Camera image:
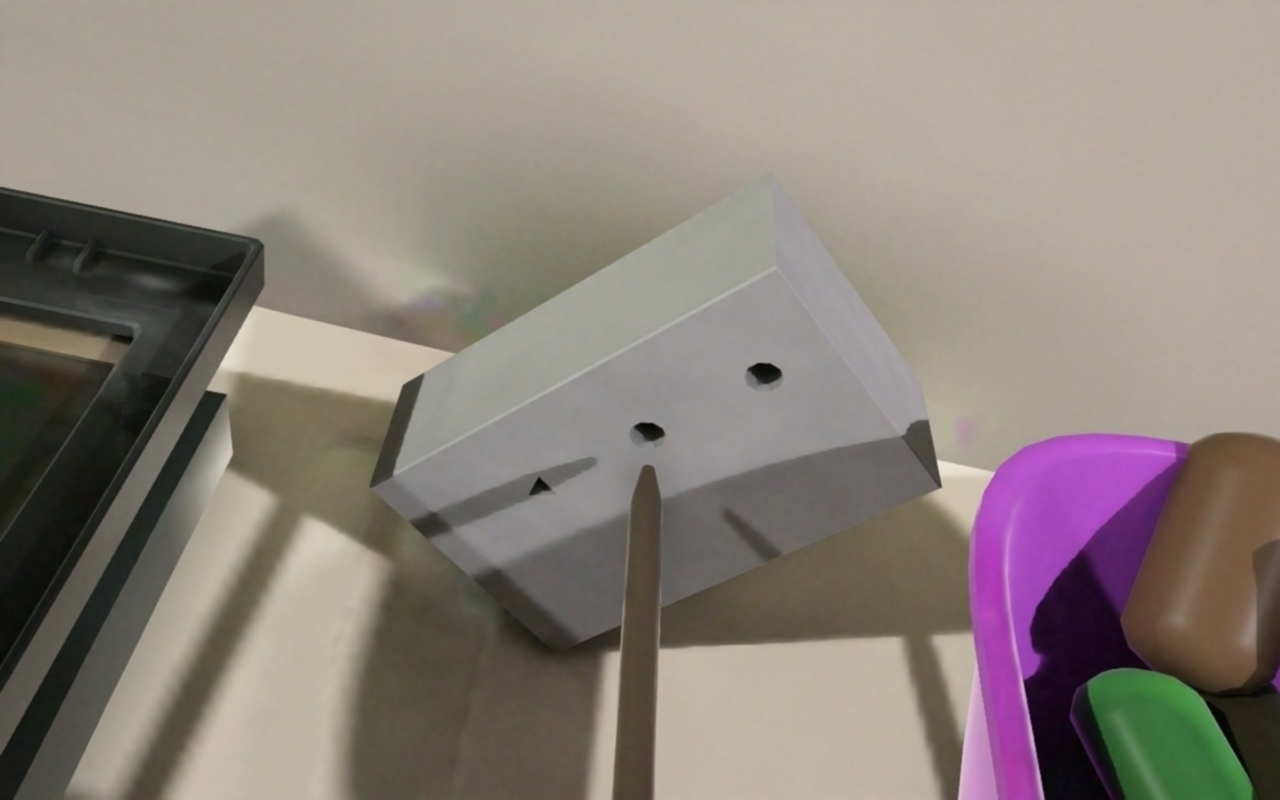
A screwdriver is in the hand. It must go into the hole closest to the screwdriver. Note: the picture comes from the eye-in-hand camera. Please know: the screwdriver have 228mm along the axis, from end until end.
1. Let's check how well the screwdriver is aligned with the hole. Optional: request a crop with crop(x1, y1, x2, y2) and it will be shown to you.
crop(580, 400, 780, 600)
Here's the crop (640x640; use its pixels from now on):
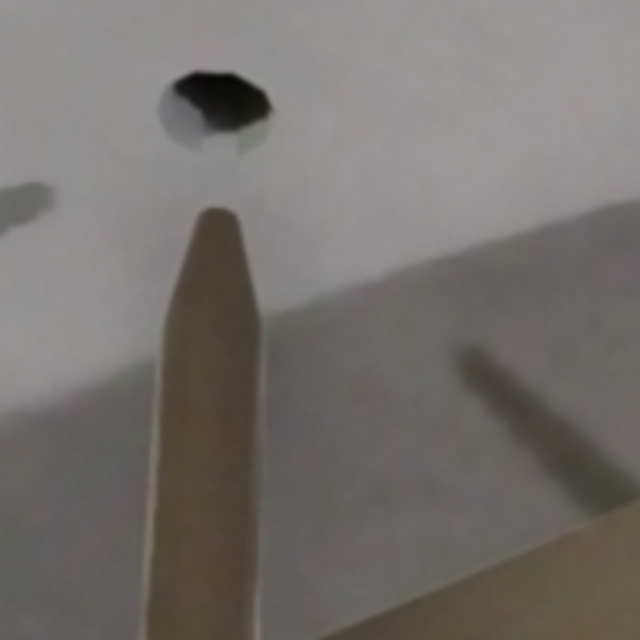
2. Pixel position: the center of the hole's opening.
(216, 114)
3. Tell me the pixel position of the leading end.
(217, 224)
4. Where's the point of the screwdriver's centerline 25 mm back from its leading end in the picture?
(204, 553)
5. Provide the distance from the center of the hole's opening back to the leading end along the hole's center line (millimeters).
9.0 mm
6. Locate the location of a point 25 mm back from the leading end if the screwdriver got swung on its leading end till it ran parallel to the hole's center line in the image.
(191, 579)
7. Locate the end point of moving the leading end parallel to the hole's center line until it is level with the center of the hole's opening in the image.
(225, 112)
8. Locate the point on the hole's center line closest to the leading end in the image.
(207, 226)
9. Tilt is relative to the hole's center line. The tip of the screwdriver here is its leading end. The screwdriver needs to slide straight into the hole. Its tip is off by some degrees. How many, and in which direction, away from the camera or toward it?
4 degrees, away from the camera.
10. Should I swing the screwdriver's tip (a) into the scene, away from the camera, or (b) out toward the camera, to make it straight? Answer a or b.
b
